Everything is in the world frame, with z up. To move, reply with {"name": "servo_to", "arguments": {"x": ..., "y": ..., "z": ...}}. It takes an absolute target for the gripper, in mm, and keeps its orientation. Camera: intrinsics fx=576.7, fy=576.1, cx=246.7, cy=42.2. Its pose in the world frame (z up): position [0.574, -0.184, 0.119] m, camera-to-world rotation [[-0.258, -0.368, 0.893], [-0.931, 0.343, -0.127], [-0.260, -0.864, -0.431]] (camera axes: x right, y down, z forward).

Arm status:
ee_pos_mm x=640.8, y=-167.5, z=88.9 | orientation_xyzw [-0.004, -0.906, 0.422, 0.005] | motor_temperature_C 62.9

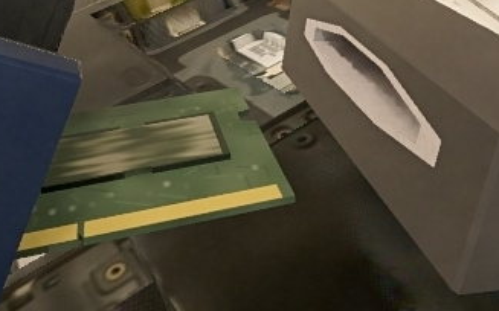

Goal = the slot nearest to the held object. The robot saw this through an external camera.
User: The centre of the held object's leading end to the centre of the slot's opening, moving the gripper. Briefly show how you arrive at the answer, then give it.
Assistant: Now at x=640.8, y=-167.5, z=88.9
Move by x=0.2, y=-15.5, z=3.8
x: 640.8 + 0.2 = 641.0
y: -167.5 - 15.5 = -183.0
z: 88.9 + 3.8 = 92.7
Final answer: {"name": "servo_to", "arguments": {"x": 641.0, "y": -183.0, "z": 92.7}}
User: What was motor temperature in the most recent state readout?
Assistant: 62.9 C
